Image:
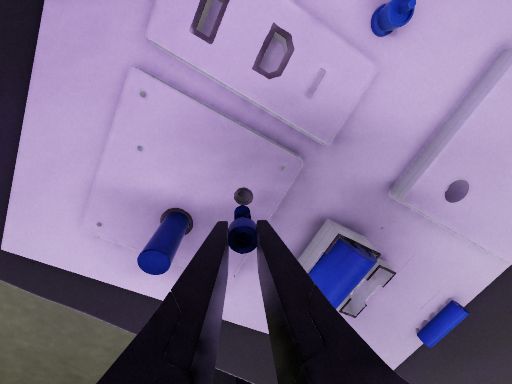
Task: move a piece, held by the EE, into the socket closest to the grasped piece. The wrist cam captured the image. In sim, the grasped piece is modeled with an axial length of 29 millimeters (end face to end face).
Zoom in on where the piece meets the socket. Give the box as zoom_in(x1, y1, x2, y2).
zoom_in(170, 160, 270, 260)
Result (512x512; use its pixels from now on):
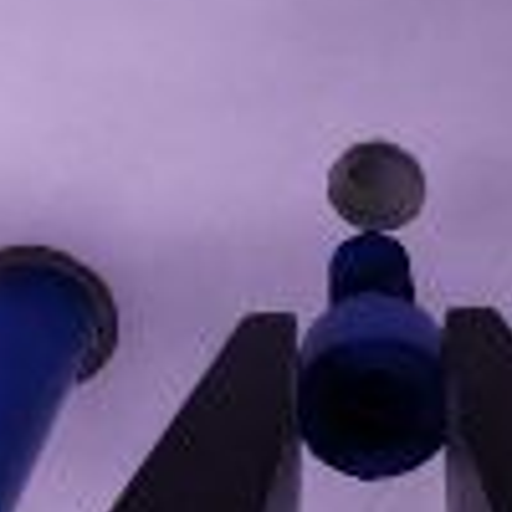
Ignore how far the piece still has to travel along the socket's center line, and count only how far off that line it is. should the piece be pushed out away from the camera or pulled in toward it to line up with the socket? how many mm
pushed out away from the camera, 3.7 mm
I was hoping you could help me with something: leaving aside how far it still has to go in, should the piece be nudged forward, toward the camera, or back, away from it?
back
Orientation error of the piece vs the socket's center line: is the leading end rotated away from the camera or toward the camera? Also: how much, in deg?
away, 3 degrees
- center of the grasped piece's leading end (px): [370, 266]
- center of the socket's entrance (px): [377, 187]
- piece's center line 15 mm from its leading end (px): [370, 333]
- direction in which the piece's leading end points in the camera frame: [-0.06, -0.31, 0.95]
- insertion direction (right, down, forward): [-0.07, -0.36, 0.93]
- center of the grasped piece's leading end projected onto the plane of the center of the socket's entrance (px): [368, 161]
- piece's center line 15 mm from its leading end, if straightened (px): [371, 340]
